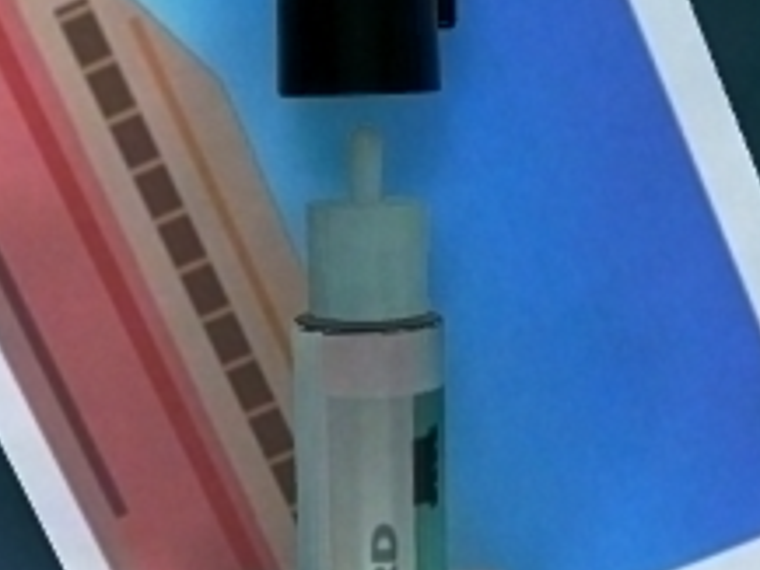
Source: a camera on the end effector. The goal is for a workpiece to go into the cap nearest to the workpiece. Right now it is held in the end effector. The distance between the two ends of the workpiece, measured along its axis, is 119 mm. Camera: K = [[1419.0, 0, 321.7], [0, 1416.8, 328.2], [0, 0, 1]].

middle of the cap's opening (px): (359, 94)
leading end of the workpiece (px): (365, 124)
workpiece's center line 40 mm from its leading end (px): (371, 503)
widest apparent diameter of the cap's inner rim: 139 px
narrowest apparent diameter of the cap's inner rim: 3 px
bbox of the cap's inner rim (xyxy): [290, 91, 429, 97]
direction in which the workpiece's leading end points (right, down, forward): [-0.02, -0.98, -0.18]
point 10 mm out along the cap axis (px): (362, 194)
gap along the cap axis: 3.1 mm
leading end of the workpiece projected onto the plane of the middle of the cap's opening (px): (364, 93)
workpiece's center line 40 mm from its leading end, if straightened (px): (376, 502)
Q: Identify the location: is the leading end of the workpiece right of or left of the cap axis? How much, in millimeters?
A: right, 0.4 mm
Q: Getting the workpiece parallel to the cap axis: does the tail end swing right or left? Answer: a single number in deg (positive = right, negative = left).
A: 1
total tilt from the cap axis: 1°
